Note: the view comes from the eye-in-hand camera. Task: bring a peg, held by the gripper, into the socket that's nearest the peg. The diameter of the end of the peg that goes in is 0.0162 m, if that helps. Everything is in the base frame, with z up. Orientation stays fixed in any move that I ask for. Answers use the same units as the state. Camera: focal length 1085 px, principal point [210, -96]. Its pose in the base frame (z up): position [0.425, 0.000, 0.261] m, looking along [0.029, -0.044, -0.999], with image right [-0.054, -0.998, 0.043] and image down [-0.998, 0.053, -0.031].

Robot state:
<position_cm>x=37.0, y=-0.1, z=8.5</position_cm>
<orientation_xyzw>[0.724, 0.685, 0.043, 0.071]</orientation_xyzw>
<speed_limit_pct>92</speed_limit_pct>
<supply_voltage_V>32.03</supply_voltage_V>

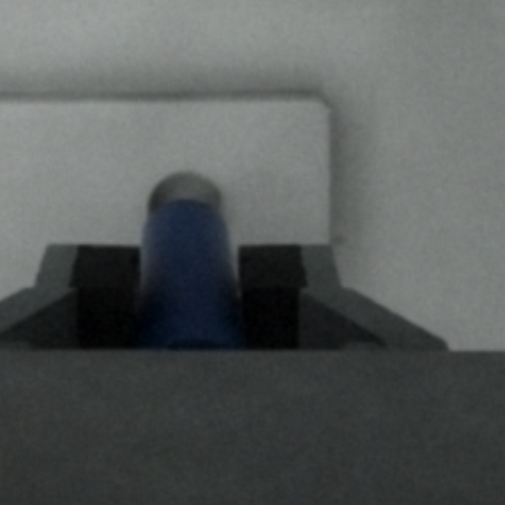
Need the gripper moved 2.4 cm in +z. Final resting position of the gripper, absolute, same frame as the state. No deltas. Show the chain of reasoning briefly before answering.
Now at x=37.0, y=-0.1, z=8.5
Move by x=0.0, y=0.0, z=2.4
x: 37.0 + 0.0 = 37.0
y: -0.1 + 0.0 = -0.1
z: 8.5 + 2.4 = 10.9
Final answer: x=37.0, y=-0.1, z=10.9

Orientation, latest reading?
[0.724, 0.685, 0.043, 0.071]
